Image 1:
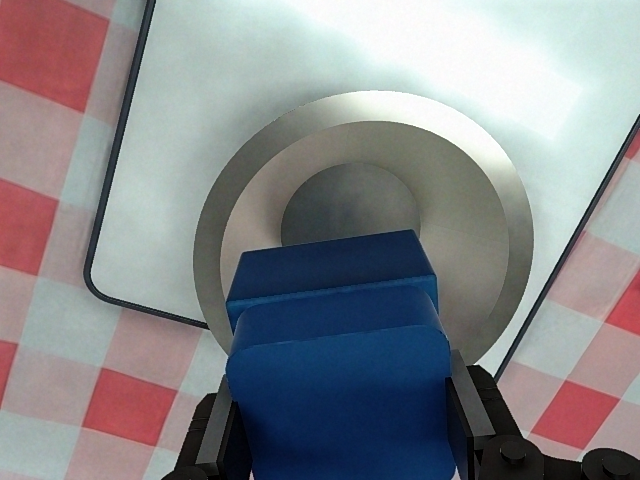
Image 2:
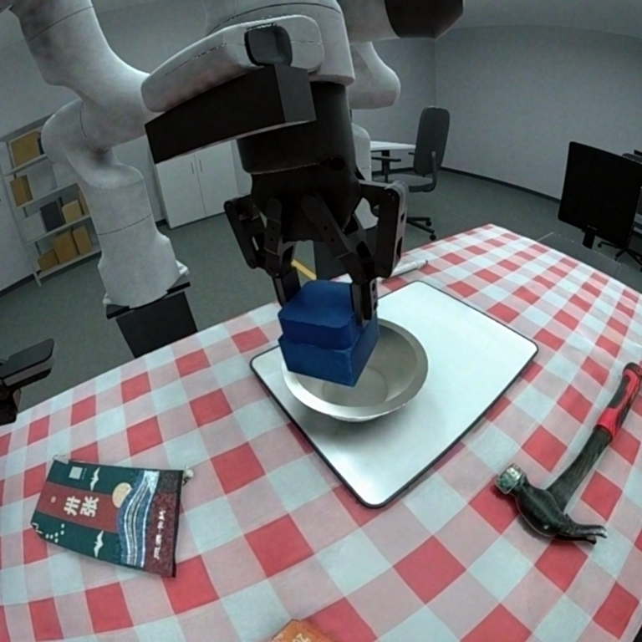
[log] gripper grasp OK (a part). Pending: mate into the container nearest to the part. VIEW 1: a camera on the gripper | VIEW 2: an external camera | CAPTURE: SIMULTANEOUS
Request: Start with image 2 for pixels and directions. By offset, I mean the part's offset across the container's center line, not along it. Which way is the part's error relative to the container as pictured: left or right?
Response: Left
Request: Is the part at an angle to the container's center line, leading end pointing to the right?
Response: yes
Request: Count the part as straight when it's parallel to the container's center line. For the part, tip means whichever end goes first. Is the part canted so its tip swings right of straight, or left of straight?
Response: Right
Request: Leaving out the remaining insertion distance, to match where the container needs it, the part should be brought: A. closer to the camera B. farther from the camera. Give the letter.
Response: B
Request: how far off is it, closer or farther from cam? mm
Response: closer, 5.3 mm
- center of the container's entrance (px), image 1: [367, 269]
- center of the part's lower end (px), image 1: [338, 313]
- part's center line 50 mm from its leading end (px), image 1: [345, 403]
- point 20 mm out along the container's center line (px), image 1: [377, 291]
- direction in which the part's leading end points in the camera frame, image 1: [-0.01, -0.40, 0.92]
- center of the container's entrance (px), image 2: [355, 357]
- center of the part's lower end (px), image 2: [334, 354]
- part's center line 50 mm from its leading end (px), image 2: [326, 309]
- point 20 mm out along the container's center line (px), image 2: [355, 341]
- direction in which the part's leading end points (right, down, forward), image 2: [0.17, 0.80, 0.58]
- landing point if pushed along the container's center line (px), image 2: [335, 362]
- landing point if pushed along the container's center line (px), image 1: [335, 302]
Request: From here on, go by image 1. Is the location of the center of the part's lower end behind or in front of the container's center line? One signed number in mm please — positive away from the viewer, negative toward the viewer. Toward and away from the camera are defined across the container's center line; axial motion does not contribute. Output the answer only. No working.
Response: 9.5
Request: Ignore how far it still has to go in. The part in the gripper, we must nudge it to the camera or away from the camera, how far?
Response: To the camera, 9.5 mm.
